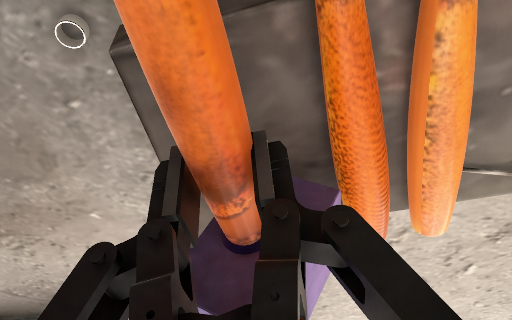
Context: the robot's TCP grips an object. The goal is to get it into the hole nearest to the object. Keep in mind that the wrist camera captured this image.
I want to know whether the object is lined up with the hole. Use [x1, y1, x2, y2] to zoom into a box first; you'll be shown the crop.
[110, 40, 350, 280]
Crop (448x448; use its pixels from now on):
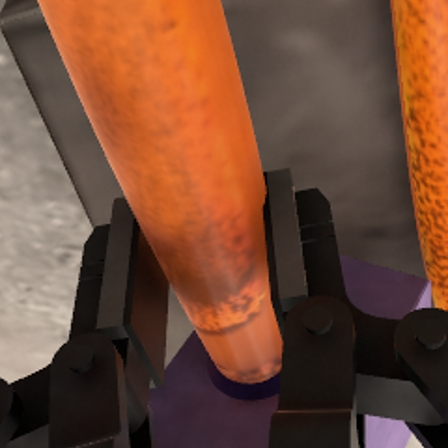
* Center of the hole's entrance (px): [255, 357]
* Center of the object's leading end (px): [253, 348]
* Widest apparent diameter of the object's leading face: 81 px
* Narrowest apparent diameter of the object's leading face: 71 px
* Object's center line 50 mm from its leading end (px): [216, 242]
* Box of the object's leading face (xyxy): [213, 313, 293, 385]
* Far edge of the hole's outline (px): [245, 320]
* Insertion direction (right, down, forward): [0.15, 0.72, 0.68]
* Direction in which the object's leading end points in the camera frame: [0.15, 0.60, 0.78]
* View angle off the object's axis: 30°
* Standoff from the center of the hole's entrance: 1.7 mm
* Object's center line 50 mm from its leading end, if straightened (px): [217, 218]
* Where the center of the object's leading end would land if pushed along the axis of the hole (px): [254, 351]
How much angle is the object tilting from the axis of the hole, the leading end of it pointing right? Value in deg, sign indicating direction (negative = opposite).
2
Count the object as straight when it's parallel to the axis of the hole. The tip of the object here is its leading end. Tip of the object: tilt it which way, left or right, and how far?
2° to the left
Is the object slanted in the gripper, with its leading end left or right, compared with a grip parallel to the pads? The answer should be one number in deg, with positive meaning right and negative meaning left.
-1
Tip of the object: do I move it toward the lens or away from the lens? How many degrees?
Toward the lens, 8°
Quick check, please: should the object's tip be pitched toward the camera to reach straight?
Yes
